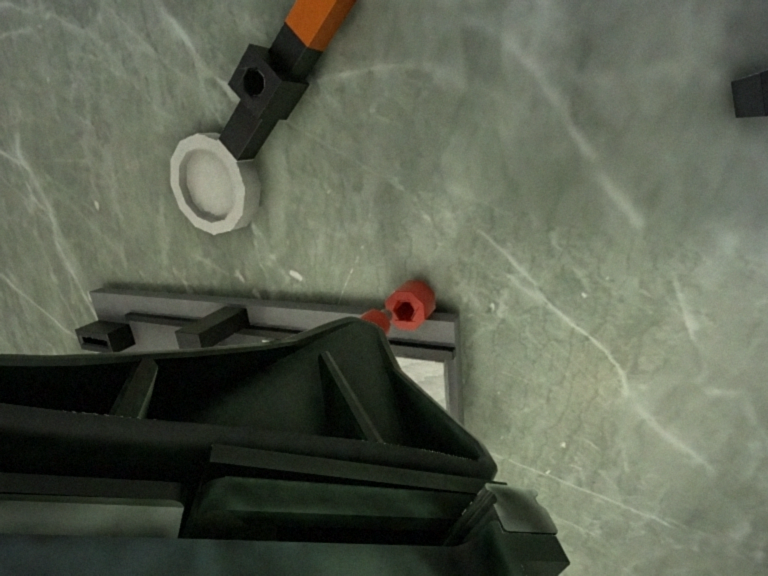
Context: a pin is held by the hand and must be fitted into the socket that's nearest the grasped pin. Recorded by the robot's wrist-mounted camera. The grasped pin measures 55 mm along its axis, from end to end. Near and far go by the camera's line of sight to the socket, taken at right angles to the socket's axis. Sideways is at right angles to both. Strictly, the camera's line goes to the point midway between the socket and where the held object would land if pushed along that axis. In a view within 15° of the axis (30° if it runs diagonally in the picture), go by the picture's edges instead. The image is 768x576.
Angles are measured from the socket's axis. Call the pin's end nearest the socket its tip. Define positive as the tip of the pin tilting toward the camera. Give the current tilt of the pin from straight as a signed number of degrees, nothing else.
-4
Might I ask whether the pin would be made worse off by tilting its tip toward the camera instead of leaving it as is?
No
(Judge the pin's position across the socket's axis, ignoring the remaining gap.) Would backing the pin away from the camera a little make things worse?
Yes
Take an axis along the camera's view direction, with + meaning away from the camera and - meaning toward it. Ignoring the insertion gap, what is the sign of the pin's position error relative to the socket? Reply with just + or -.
+
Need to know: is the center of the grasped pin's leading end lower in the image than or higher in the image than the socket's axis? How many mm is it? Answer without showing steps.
higher, 3.9 mm
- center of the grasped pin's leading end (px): (388, 313)
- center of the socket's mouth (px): (404, 310)
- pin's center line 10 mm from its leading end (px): (379, 321)
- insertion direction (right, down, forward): [0.41, -0.33, 0.85]
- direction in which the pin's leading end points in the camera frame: [0.39, -0.26, 0.88]
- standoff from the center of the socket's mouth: 5.3 mm
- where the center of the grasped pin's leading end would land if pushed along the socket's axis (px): (393, 309)
